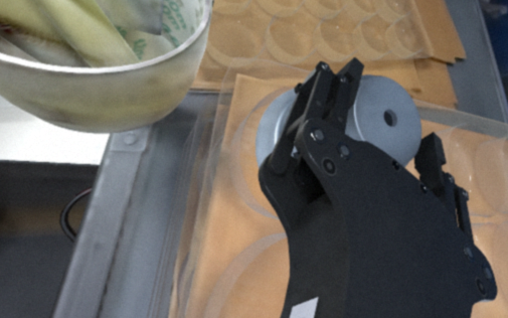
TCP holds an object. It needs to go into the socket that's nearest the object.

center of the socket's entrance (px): (309, 148)
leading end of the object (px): (315, 145)
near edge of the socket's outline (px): (241, 172)
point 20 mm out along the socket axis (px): (322, 143)
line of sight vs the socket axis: 29 deg
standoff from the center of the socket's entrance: 2 mm
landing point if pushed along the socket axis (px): (314, 145)
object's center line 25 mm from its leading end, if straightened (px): (332, 139)
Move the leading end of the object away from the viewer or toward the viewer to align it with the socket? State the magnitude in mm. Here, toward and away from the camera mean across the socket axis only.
4 mm toward
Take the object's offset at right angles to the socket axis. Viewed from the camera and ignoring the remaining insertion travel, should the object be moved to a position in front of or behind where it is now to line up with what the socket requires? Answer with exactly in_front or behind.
in_front
